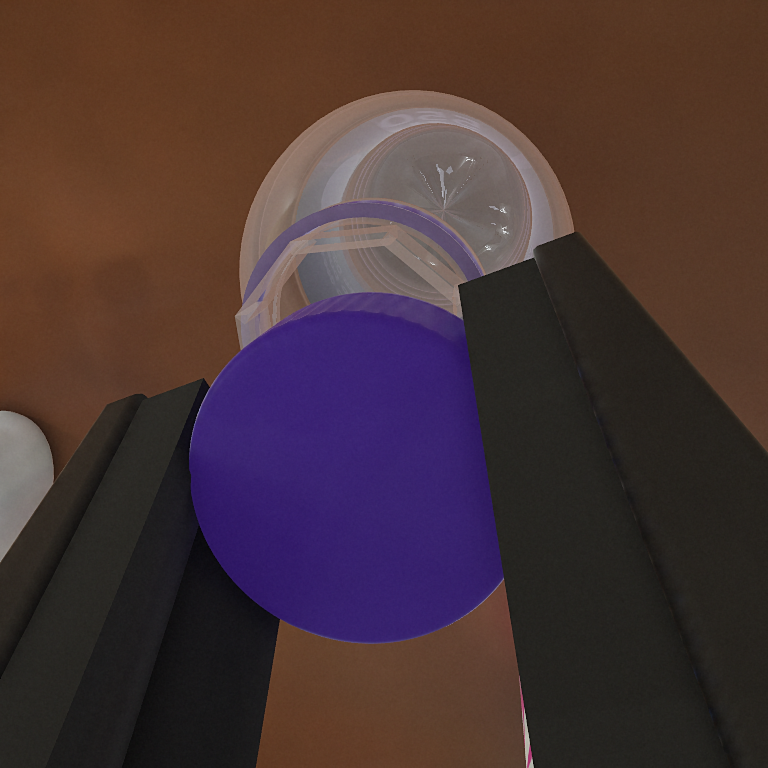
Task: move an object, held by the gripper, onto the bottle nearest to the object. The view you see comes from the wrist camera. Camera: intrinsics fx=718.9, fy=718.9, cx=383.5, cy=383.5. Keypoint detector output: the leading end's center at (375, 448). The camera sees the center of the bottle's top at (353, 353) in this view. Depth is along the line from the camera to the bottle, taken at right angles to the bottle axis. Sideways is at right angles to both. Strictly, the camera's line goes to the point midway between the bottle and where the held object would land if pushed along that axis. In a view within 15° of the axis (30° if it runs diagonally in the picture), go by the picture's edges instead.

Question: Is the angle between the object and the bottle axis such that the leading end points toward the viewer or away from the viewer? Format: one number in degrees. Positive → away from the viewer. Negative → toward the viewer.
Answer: 2.9
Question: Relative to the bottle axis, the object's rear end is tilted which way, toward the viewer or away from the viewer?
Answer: Toward
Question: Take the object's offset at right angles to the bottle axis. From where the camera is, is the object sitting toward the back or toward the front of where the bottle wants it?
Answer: back
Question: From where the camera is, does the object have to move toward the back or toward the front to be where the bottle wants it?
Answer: front
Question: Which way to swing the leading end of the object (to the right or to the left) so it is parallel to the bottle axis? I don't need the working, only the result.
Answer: Left
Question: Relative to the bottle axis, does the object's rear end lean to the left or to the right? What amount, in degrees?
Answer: 3.6° left
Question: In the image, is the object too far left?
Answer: No
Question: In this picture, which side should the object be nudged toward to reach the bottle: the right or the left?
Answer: It should be nudged toward the left.
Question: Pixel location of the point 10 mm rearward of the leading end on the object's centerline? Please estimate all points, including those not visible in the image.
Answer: (356, 483)
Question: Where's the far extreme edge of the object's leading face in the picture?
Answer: (314, 573)
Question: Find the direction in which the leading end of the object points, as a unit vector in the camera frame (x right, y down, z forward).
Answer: [0.16, -0.23, 0.96]
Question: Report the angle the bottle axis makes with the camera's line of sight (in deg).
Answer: 17.8
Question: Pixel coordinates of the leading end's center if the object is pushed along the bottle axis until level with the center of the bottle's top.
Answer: (382, 426)
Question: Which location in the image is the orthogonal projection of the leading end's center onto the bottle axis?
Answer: (342, 370)
